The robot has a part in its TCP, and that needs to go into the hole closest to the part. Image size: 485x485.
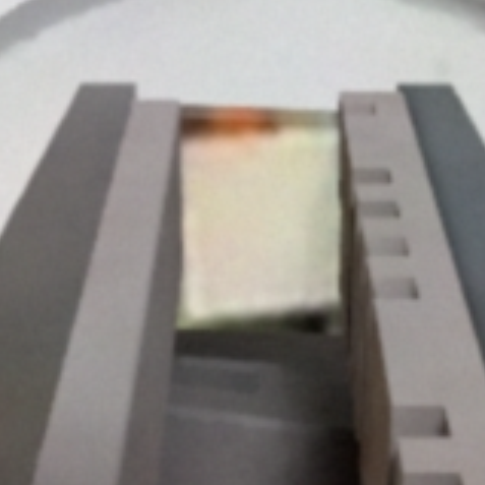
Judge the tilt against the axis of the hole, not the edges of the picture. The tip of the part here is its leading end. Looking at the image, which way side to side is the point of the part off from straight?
Right

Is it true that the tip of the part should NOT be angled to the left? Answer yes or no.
no

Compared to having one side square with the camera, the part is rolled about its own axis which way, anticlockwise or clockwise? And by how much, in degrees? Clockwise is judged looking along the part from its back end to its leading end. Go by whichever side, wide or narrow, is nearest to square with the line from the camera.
anticlockwise, 1.3°

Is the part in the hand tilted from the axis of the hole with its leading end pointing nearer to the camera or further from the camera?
further

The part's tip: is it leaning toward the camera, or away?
away

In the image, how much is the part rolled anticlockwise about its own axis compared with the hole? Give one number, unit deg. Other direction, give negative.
2.7

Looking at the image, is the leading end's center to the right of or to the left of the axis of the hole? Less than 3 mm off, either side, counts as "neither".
right

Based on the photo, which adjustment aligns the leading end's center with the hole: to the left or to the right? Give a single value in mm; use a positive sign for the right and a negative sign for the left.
-6.0
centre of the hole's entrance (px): (163, 371)
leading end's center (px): (260, 319)
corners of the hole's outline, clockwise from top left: (75, 349), (259, 374), (256, 394), (61, 368)
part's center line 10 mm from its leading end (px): (267, 177)
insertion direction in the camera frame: [-0.13, 0.99, 0.07]
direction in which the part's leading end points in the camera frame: [-0.05, 0.97, 0.23]
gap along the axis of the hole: 3.6 mm
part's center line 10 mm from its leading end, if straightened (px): (280, 173)
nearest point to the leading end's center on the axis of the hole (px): (170, 317)
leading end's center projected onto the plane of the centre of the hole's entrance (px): (253, 372)
